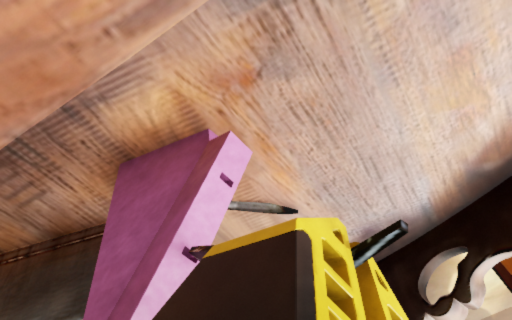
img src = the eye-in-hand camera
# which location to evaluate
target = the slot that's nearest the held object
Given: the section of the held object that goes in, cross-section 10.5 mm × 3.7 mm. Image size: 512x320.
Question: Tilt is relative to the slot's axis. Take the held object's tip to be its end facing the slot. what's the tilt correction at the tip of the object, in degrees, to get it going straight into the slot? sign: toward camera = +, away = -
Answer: +12°

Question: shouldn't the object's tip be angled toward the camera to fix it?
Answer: yes

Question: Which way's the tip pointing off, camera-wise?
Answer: Away from the camera.

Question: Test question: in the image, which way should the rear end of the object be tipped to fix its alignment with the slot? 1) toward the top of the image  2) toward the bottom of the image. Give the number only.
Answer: 1

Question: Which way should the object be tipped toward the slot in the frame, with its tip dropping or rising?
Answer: dropping

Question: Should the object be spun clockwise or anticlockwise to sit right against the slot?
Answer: anticlockwise
